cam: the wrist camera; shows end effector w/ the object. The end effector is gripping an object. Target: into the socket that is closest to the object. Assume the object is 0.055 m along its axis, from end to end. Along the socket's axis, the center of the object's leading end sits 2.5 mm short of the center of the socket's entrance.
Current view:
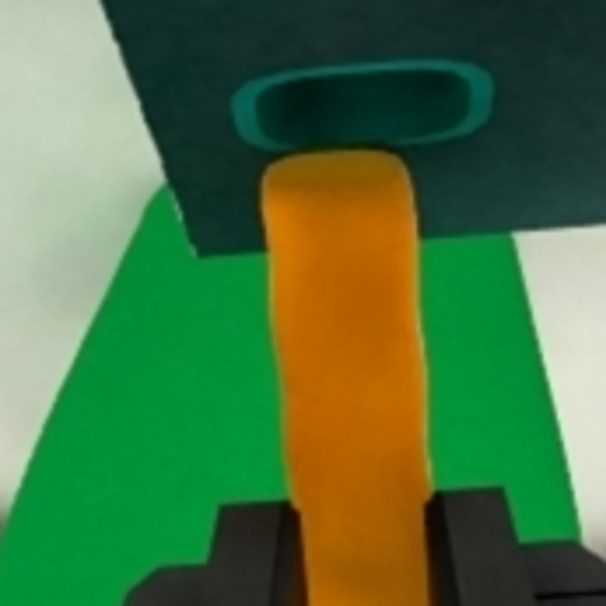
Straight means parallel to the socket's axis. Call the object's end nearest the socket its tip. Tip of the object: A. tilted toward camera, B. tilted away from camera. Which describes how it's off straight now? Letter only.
A
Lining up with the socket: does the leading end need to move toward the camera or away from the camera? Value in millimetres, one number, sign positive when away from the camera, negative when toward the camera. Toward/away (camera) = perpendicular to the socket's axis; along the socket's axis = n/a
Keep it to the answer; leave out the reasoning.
-4.8
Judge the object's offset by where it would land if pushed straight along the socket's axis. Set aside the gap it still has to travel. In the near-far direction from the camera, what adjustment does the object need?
Move it nearer the camera.
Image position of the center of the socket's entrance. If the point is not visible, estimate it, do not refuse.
(363, 108)
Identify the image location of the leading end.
(333, 166)
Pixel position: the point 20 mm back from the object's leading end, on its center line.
(352, 407)
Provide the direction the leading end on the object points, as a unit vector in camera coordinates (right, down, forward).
[-0.07, -0.91, -0.40]
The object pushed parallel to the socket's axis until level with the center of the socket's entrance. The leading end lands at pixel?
(331, 135)
